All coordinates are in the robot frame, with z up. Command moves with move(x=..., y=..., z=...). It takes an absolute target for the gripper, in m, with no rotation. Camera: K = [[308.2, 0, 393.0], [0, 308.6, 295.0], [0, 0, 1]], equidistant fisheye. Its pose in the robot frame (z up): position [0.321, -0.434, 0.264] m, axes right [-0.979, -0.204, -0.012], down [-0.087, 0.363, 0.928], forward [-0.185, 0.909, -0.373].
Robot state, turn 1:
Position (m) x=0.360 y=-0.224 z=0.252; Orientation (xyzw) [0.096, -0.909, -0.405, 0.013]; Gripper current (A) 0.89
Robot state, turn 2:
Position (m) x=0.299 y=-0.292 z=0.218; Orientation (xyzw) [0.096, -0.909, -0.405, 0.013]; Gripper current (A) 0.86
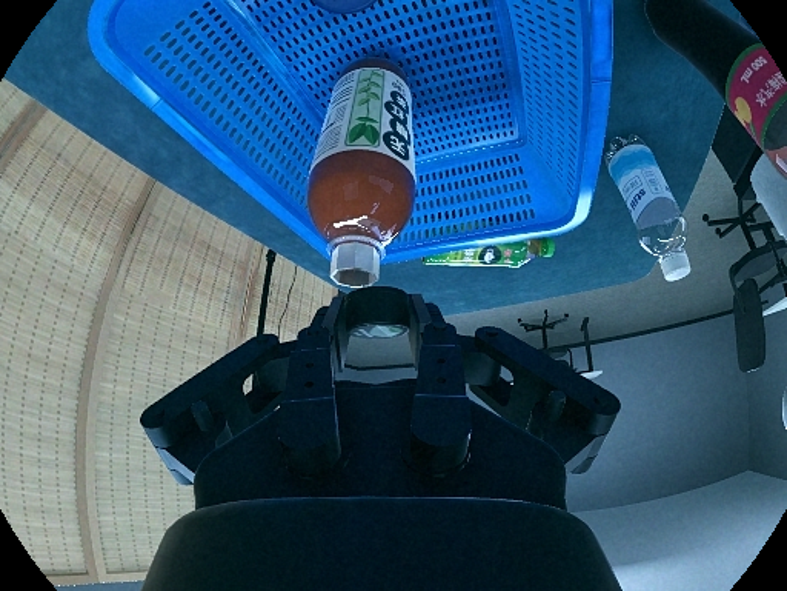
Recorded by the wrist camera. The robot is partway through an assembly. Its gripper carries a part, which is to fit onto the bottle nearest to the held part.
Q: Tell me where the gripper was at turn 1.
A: x=0.360 y=-0.224 z=0.252
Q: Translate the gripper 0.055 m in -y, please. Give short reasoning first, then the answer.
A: Now at x=0.299 y=-0.292 z=0.218
Move by x=0.000 y=-0.055 z=0.000
x: 0.299 + 0.000 = 0.299
y: -0.292 - 0.055 = -0.347
z: 0.218 + 0.000 = 0.218
So: move(x=0.299, y=-0.347, z=0.218)
